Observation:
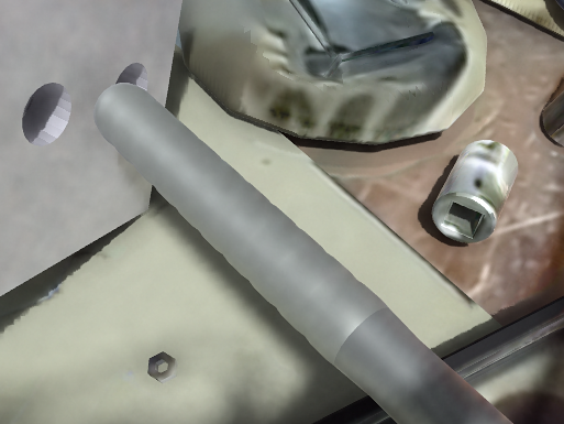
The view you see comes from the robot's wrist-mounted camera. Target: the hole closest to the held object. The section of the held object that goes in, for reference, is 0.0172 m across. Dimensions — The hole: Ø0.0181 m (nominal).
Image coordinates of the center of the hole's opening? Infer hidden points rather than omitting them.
(47, 115)
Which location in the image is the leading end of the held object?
(117, 107)
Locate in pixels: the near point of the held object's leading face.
(96, 93)
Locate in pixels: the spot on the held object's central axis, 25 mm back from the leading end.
(168, 155)
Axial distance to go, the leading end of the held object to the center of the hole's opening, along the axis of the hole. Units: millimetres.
15.6 mm
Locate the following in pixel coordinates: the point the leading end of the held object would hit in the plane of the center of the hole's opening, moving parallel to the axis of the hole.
(71, 83)
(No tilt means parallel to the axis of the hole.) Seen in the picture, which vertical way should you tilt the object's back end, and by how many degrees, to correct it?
Up, 13°
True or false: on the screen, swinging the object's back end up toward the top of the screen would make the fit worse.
False
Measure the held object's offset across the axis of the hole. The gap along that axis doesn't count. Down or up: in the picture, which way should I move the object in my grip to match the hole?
down
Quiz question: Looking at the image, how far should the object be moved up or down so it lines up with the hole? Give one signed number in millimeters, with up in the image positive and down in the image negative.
-10.7 mm
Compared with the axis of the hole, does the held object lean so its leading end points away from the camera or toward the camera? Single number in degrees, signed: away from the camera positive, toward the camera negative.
+18
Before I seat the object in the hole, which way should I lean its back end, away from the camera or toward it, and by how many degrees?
Away from the camera, by 18 degrees.
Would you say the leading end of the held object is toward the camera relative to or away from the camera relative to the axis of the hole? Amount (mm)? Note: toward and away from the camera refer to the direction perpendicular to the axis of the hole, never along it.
away, 3.8 mm
